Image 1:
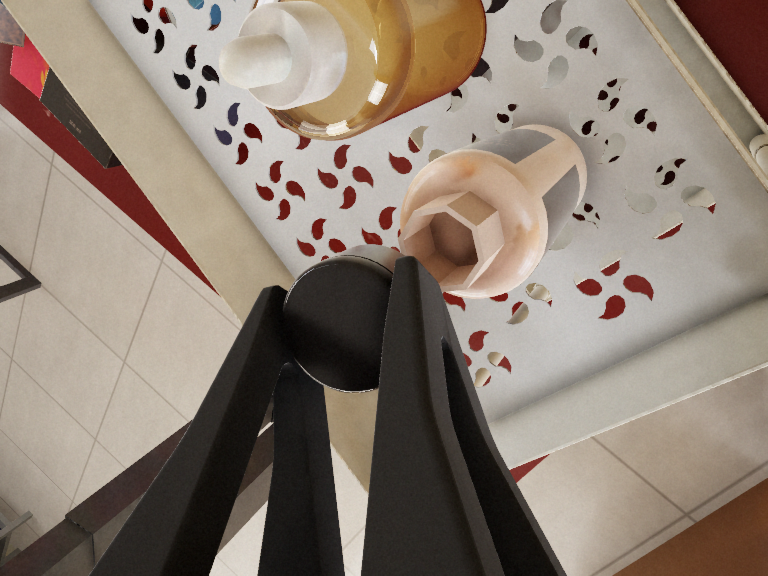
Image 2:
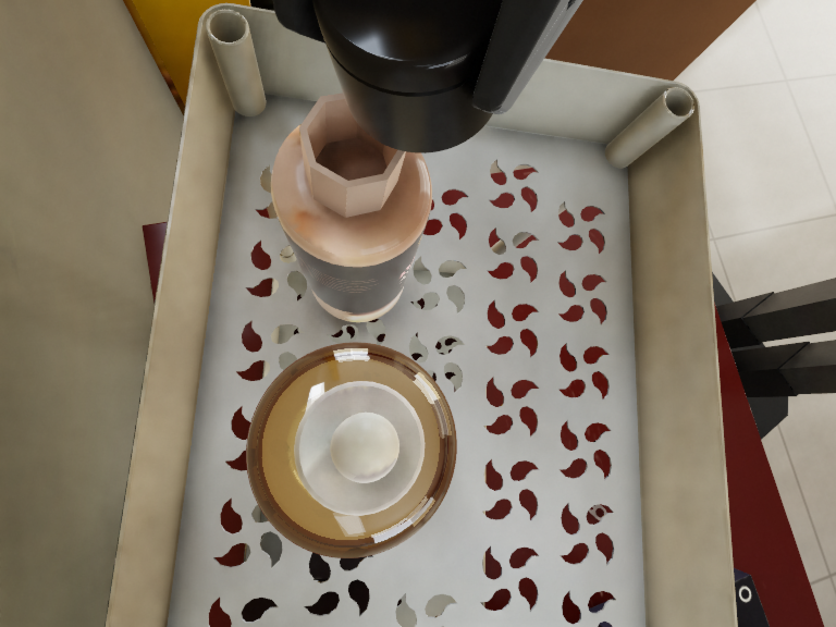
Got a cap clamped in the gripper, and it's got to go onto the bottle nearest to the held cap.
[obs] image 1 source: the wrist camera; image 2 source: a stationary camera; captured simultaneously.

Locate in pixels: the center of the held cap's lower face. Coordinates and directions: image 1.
x=374, y=304
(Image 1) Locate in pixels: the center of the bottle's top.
x=439, y=250
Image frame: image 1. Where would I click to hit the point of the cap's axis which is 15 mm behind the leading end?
x=348, y=325
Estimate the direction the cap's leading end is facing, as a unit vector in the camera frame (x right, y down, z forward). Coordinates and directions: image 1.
[0.32, -0.24, 0.92]
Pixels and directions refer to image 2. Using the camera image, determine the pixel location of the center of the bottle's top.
x=354, y=137
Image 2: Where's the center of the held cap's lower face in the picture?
x=422, y=80
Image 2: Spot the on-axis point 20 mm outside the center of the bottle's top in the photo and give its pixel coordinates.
x=358, y=68
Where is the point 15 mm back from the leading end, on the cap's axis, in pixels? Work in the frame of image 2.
x=421, y=6
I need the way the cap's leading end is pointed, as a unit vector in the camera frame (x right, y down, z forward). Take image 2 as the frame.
[0.02, 0.19, 0.98]
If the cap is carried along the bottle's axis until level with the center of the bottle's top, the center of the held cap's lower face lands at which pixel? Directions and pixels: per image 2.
x=405, y=142
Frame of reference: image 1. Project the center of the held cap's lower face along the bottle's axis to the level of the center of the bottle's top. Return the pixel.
x=409, y=275
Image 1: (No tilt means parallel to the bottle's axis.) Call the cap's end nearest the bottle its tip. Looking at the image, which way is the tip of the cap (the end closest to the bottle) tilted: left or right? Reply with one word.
left
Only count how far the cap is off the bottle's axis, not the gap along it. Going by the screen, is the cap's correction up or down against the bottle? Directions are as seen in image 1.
The correction is up on the screen.
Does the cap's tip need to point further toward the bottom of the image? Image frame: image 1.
No
